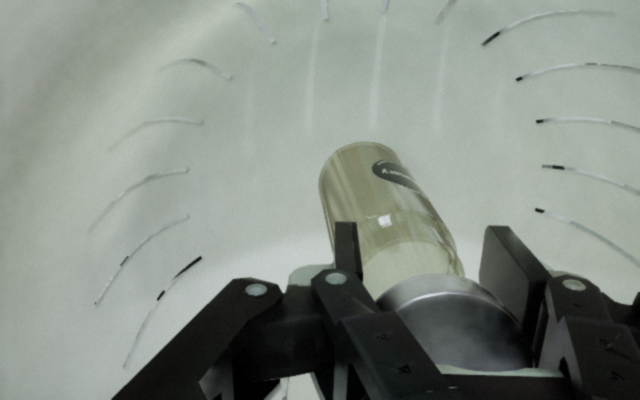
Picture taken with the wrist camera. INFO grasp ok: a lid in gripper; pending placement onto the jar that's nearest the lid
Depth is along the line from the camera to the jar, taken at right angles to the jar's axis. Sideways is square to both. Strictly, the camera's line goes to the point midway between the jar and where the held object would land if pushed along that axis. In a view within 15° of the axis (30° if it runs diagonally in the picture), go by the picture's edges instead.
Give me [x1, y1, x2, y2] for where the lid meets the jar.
[260, 110, 550, 400]
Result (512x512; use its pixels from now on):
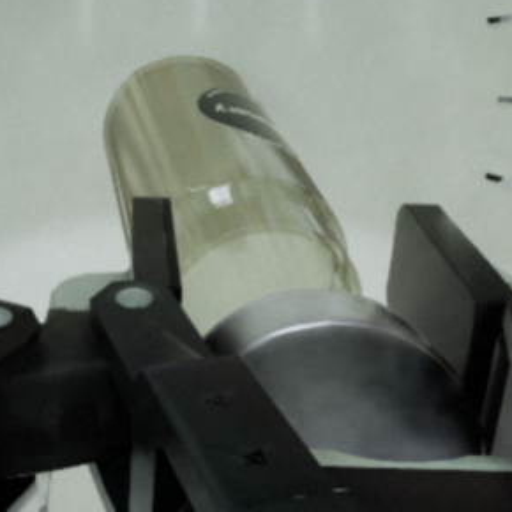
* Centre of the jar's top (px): (261,315)
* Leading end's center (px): (308,426)
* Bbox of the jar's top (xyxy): [157, 225, 363, 398]
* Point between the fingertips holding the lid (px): (277,246)
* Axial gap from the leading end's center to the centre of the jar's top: 30.5 mm
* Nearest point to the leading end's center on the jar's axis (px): (309,428)
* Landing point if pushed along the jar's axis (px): (260,313)
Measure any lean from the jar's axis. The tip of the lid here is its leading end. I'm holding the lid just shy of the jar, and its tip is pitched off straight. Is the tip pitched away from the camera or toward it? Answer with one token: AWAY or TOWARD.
AWAY
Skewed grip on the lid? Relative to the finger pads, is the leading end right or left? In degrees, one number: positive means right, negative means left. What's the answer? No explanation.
-1
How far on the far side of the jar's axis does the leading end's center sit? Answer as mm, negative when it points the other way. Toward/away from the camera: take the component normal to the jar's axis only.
-0.6
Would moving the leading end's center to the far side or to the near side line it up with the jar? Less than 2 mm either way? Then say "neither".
neither
